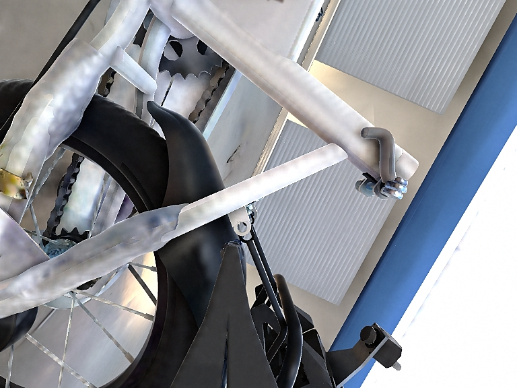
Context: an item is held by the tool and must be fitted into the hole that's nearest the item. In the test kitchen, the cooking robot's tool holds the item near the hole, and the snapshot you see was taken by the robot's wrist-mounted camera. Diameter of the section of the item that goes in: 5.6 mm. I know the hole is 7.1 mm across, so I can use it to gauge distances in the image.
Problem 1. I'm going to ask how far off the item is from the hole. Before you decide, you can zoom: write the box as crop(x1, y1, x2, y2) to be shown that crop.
crop(200, 190, 300, 290)
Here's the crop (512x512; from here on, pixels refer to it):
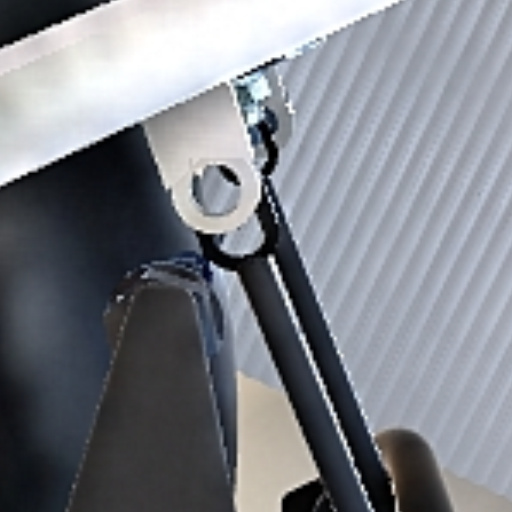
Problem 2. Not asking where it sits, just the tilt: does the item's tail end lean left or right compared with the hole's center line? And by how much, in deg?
Can't tell exactly from this view: somewhere between 16.0° left and 14.0° right. I'd look again from closer, or from another side.
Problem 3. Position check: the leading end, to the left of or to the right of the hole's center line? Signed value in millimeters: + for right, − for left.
-0.2
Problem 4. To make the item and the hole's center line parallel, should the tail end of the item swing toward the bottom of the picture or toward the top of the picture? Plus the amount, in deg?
Hard to tell from this view: probably between 11.0° up and 19.0° down. I'd look again from closer, or from another side.
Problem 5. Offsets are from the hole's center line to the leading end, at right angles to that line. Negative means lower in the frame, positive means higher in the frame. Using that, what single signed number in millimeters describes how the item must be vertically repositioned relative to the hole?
+4.2 mm
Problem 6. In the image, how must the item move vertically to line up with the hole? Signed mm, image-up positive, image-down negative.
+4.2 mm
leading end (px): (188, 276)
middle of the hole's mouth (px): (215, 190)
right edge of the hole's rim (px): (241, 190)
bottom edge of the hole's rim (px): (215, 216)
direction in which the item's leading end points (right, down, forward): [0.04, -0.05, 1.00]
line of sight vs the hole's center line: 13.4°
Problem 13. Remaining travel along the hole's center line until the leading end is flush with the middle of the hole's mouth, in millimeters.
Can't tell exactly from nearly end-on: probably 19 to 37 mm. A side view would settle it.
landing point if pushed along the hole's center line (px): (213, 220)
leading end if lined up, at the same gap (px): (189, 240)
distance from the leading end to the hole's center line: 4.2 mm
